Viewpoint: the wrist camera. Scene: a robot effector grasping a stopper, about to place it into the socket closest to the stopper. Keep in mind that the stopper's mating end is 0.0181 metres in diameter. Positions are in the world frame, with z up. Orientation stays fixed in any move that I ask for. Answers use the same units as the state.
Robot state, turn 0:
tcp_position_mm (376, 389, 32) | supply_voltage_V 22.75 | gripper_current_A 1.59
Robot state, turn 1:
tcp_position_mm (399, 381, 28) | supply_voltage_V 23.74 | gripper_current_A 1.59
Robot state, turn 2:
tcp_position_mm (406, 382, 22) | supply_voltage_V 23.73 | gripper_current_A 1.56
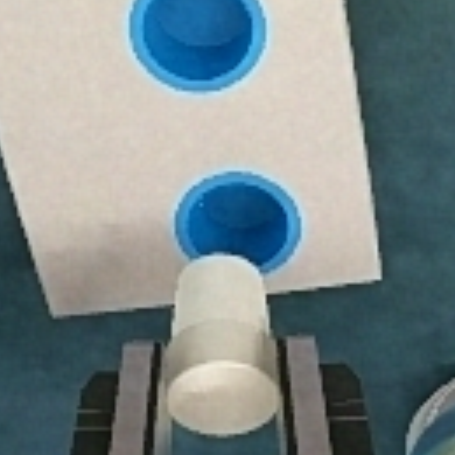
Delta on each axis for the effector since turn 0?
(30, -7, -10)
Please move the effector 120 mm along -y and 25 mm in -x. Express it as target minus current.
(-25, -120, 0)
